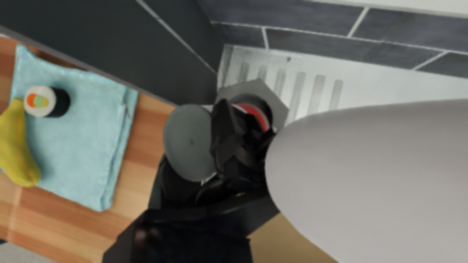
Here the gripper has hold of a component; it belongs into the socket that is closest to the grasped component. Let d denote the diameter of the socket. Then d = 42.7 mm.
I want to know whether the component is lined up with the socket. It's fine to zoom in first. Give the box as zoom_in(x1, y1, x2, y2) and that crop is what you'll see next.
zoom_in(170, 80, 310, 220)
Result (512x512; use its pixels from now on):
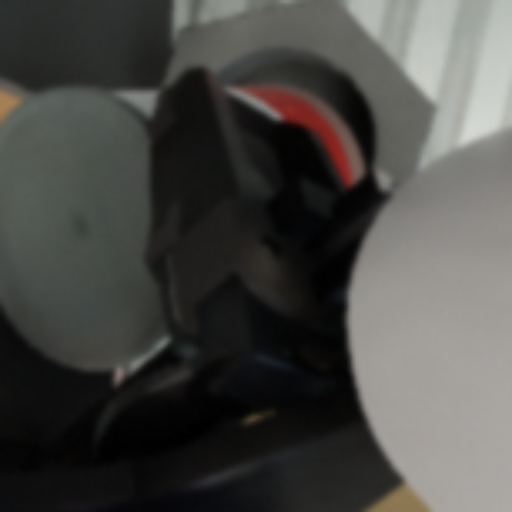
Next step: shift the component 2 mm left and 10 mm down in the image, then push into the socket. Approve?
Not yet. That move goes the wrong way. Tilt the component's back end 21° right and 8° up in the image, pivoting on its leading end. Move the component 2 mm left and 10 mm up in the image. Then push it straight in.
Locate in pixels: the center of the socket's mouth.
(279, 142)
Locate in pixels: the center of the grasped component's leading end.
(277, 184)
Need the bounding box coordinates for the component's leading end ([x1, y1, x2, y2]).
[196, 85, 367, 282]
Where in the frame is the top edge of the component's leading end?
(270, 85)
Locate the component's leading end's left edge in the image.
(195, 181)
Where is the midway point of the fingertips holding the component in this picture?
(117, 198)
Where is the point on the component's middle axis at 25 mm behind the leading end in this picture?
(209, 199)
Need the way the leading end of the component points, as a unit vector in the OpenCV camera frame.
[0.54, -0.11, 0.84]
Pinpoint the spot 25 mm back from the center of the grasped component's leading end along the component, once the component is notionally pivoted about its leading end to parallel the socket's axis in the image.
(255, 181)
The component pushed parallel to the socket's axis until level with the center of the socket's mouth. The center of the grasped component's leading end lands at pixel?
(287, 186)
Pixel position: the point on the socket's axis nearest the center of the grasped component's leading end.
(268, 138)
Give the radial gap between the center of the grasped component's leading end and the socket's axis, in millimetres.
10
